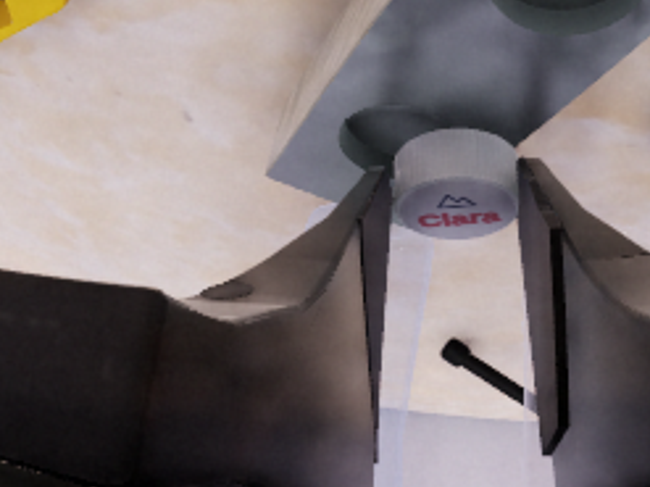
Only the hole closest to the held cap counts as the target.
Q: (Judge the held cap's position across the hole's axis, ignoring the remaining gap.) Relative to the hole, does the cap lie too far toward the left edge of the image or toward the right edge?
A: It lies too far toward the right edge.
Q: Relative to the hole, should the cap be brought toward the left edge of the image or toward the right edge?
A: It should be brought toward the left edge.
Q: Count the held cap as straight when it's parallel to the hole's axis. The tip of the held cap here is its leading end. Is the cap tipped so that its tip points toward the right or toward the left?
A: Its tip points toward the left.
